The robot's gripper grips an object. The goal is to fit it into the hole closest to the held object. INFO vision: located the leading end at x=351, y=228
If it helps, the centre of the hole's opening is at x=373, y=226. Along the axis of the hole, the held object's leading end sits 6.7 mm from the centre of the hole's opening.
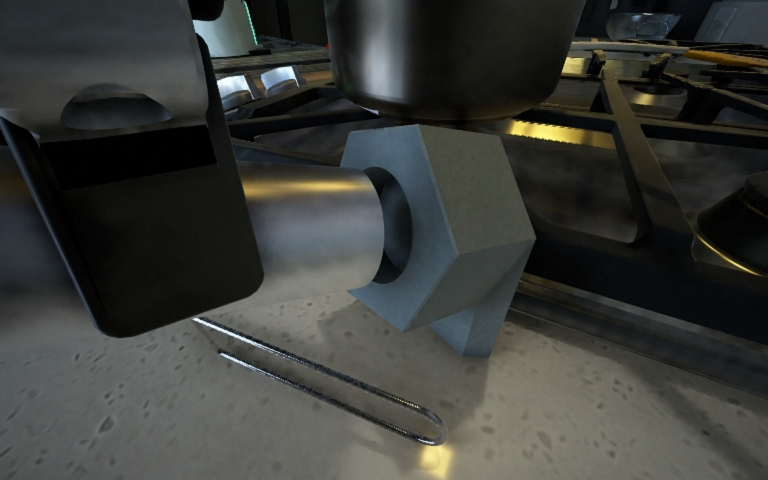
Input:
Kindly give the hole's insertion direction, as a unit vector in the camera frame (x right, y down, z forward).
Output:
[0.81, -0.12, 0.58]
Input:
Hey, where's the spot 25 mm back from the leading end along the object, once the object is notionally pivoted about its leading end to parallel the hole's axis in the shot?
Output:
x=250, y=239
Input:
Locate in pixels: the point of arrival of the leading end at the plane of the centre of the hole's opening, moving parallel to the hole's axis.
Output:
x=373, y=226
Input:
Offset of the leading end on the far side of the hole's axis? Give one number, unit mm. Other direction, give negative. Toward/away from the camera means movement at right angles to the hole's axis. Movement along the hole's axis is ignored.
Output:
0
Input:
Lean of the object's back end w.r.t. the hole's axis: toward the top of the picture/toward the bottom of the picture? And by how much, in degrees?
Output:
2 deg up
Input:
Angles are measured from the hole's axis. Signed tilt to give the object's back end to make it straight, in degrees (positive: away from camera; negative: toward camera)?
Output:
-2°
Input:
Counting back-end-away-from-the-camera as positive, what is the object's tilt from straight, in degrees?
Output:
2 degrees
